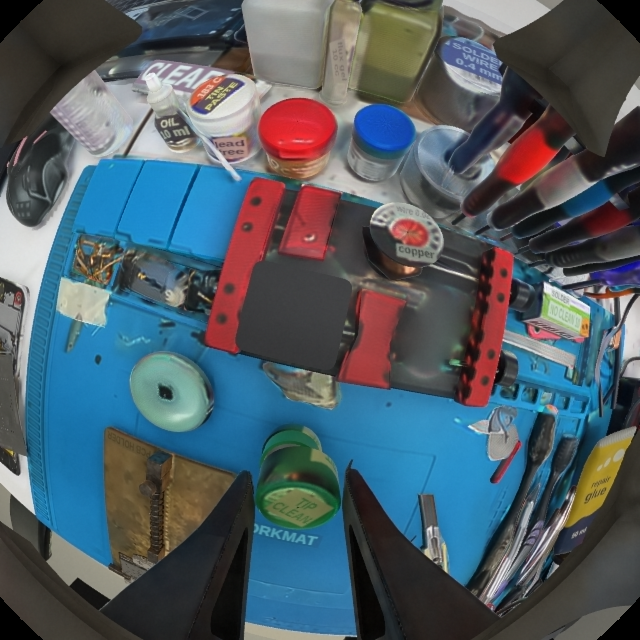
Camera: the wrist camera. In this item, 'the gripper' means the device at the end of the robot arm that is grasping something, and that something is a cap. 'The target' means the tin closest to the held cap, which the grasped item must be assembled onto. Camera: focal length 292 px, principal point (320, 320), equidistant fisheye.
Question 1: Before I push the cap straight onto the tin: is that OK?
No. Swing the cap's rear end 16 deg nearer to the camera, pivoting on its leading end. Shift the cap 3.5 mm to the left and 2.3 mm further from the camera. Then slide it straight on.

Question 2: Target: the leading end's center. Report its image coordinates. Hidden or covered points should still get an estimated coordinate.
(298, 475)

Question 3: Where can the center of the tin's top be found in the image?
(290, 468)

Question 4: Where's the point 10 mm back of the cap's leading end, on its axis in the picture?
(298, 493)

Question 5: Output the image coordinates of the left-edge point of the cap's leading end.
(260, 472)

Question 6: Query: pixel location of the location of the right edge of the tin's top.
(321, 471)

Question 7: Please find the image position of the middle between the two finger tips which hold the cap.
(298, 481)

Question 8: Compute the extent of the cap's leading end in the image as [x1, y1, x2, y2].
[260, 446, 337, 500]

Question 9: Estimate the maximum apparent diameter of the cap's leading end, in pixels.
77

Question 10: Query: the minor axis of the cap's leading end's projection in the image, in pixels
54

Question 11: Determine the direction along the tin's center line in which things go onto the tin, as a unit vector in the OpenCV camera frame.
[-0.04, 0.06, 1.00]

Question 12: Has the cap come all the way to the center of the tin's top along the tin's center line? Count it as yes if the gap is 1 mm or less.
no

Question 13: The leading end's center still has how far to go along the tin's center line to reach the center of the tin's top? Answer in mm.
10.1 mm

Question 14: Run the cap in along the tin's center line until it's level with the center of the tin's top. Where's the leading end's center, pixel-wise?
(299, 465)

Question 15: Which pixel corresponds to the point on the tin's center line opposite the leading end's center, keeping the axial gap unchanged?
(289, 479)

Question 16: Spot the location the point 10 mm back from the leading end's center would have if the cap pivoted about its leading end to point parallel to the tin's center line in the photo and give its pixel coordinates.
(298, 488)
